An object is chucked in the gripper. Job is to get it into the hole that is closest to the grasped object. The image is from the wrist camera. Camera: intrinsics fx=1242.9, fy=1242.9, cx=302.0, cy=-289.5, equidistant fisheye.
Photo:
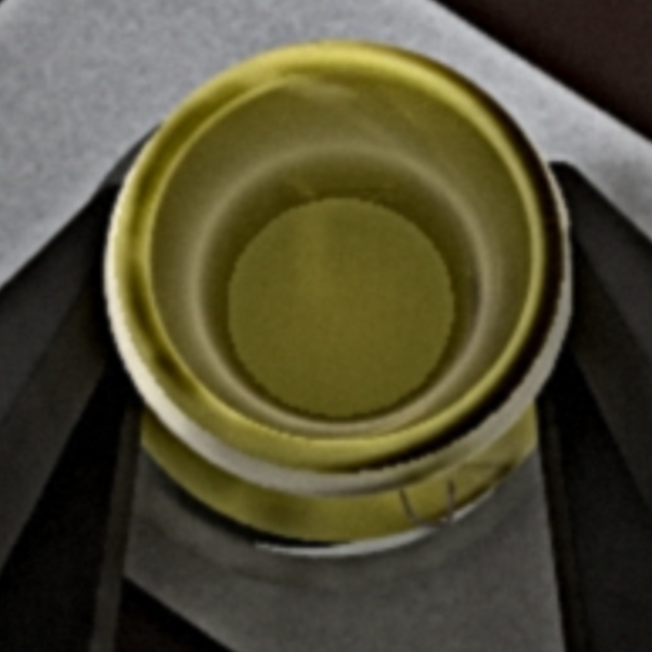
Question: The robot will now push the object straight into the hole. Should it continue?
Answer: No. Swing the object's top 8.6° right and 5.6° toward the top of the picture, pivoting on its lower end. Shift the object 1 mm toward the bottom of the picture. Then slide it straight in.
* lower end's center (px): (340, 309)
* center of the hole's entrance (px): (330, 324)
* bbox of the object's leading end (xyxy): [103, 83, 578, 540]
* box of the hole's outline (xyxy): [90, 105, 560, 555]
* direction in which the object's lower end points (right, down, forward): [0.04, 0.52, 0.85]
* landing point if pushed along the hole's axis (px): (333, 316)
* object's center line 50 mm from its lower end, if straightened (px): (424, 212)
